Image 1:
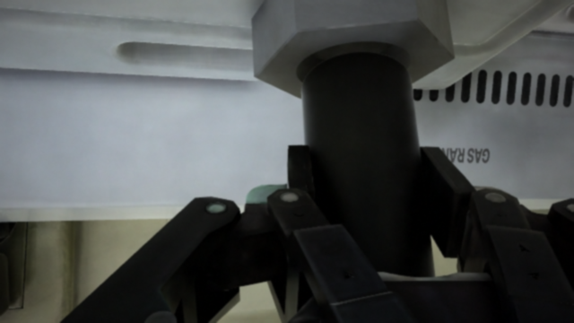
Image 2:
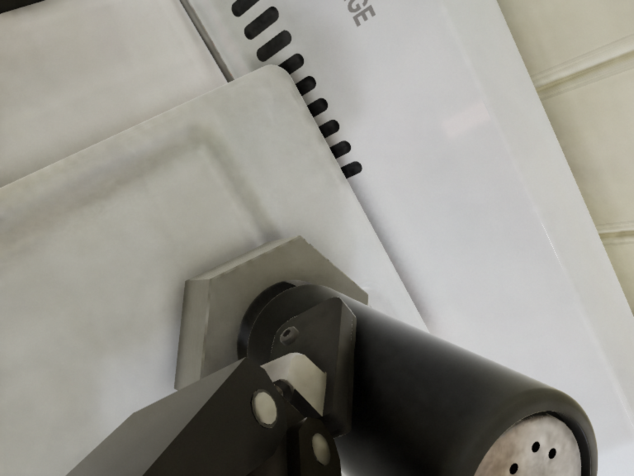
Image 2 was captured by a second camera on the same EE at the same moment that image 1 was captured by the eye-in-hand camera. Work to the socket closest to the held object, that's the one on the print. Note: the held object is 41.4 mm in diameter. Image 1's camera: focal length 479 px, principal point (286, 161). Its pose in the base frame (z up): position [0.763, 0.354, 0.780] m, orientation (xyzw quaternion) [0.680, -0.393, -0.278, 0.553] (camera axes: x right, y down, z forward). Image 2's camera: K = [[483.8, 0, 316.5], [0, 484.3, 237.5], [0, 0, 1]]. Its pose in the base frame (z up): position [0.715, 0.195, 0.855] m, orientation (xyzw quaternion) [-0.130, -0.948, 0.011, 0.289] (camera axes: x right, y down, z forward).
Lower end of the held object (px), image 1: (355, 84)
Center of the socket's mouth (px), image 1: (352, 68)
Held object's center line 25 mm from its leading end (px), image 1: (360, 142)
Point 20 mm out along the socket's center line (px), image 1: (357, 118)
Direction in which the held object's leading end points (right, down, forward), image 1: [-0.01, -0.89, 0.46]
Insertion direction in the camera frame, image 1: [-0.06, -0.97, 0.23]
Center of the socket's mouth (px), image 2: (294, 341)
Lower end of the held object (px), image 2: (303, 342)
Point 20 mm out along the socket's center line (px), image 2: (325, 346)
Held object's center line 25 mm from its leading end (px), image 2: (337, 367)
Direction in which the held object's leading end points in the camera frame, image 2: [-0.43, -0.11, 0.89]
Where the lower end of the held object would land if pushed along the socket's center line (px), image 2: (293, 340)
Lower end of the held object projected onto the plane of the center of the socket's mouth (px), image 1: (353, 68)
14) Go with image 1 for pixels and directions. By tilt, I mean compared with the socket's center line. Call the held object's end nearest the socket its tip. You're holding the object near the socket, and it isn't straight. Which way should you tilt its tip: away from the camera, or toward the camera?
toward
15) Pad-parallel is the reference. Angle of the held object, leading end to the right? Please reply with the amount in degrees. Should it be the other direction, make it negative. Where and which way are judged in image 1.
0
